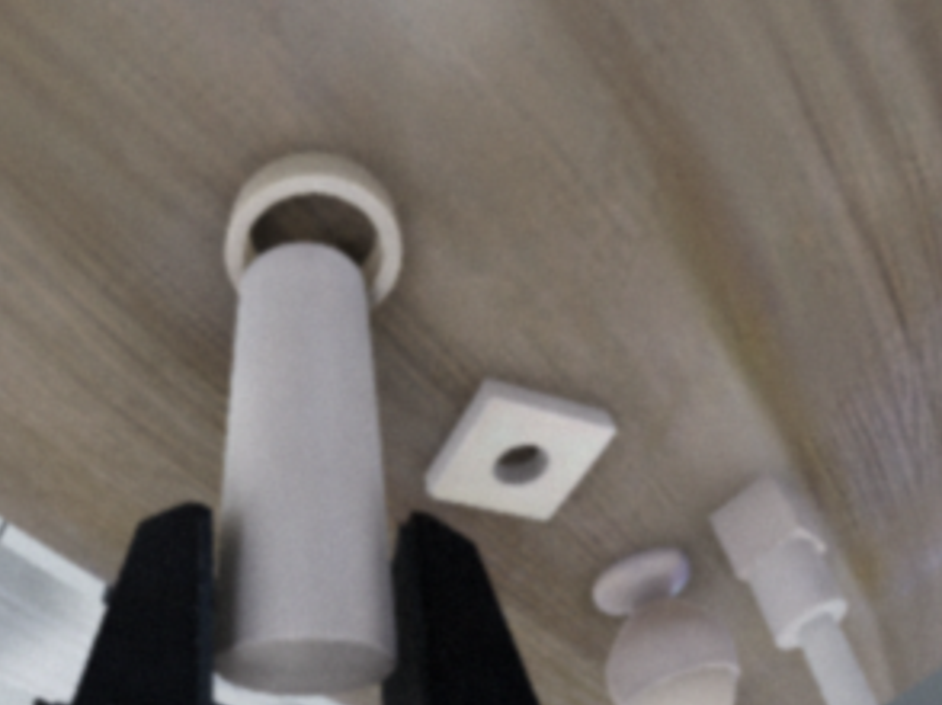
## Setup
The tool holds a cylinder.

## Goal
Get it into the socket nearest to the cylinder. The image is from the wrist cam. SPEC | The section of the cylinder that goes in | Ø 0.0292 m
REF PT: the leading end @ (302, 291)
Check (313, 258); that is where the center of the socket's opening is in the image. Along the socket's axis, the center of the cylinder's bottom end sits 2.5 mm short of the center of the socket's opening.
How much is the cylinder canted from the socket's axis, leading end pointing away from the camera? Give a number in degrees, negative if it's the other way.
-9
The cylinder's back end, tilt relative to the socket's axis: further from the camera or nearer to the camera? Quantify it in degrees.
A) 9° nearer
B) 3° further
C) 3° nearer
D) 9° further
D
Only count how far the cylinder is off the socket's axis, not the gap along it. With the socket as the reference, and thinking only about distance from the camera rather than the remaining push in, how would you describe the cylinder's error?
Further from the camera than the target
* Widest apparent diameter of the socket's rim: 141 px
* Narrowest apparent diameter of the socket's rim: 123 px
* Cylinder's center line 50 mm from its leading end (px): (304, 468)
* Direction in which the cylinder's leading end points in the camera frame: [-0.01, -0.65, 0.76]
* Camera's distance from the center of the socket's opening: 17.0 cm
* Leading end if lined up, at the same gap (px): (313, 263)
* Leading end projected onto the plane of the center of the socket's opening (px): (302, 286)
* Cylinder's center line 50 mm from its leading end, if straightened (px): (299, 439)
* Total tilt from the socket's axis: 9°
